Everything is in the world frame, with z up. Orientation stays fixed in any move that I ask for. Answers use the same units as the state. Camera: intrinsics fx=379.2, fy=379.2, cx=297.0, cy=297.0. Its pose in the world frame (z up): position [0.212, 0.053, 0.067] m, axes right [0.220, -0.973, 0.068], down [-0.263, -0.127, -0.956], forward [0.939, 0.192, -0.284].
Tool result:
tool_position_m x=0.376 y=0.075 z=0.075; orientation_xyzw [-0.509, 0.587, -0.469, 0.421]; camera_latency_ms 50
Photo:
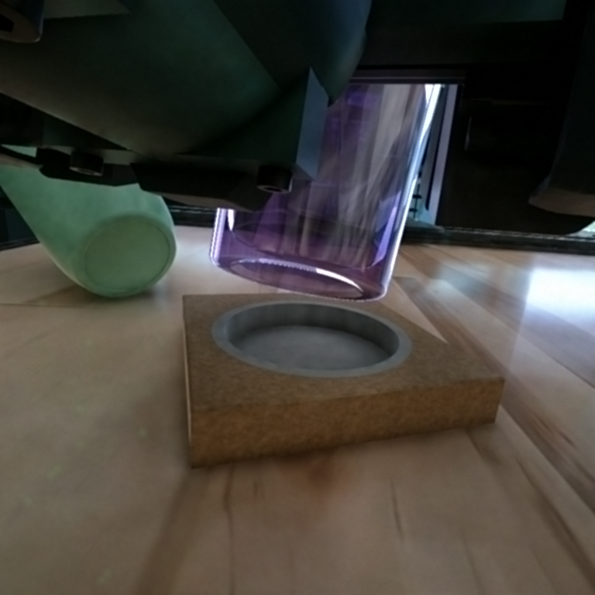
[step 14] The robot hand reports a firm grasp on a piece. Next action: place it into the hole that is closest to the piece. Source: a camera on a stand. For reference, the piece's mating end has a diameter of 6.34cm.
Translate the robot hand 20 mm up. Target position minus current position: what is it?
x=0.000 y=0.000 z=0.020
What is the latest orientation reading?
[-0.509, 0.587, -0.469, 0.421]
